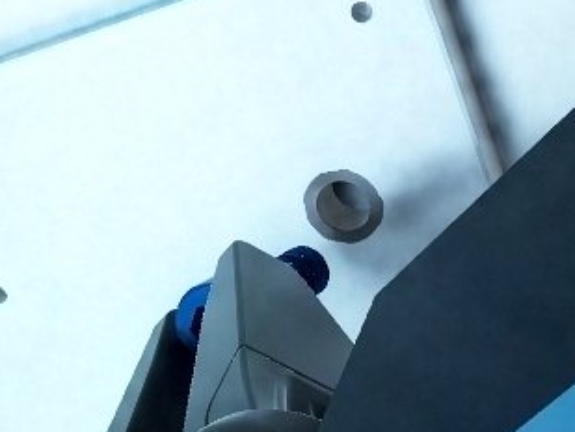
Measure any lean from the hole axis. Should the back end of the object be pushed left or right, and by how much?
Right, 12°

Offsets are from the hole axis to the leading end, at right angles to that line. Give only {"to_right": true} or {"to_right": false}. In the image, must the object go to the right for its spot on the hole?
{"to_right": true}

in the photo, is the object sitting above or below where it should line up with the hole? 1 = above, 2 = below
2

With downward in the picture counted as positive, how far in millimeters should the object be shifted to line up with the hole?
-6.9 mm
